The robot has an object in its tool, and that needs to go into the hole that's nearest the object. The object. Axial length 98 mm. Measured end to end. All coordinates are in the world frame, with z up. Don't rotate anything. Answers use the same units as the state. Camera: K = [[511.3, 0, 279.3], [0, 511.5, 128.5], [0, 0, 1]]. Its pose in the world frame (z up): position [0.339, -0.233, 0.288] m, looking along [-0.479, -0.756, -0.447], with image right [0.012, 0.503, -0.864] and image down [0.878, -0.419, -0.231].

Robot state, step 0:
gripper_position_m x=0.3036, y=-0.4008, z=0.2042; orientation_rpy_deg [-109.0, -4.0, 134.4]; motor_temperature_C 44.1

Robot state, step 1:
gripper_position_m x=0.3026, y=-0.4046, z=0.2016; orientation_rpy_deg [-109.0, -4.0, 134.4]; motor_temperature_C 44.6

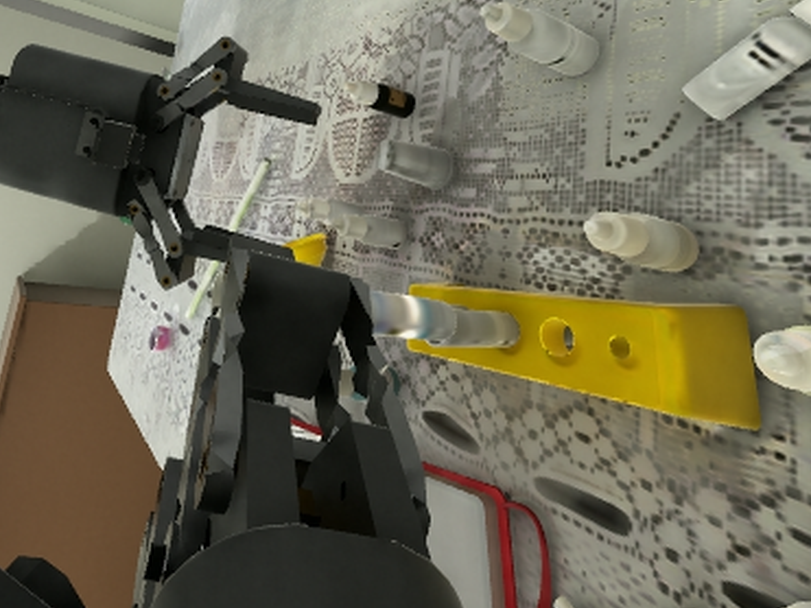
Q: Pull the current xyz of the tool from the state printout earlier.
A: x=0.3026, y=-0.4046, z=0.2016
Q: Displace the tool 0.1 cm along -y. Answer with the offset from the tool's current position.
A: x=0.0000, y=-0.0010, z=0.0000
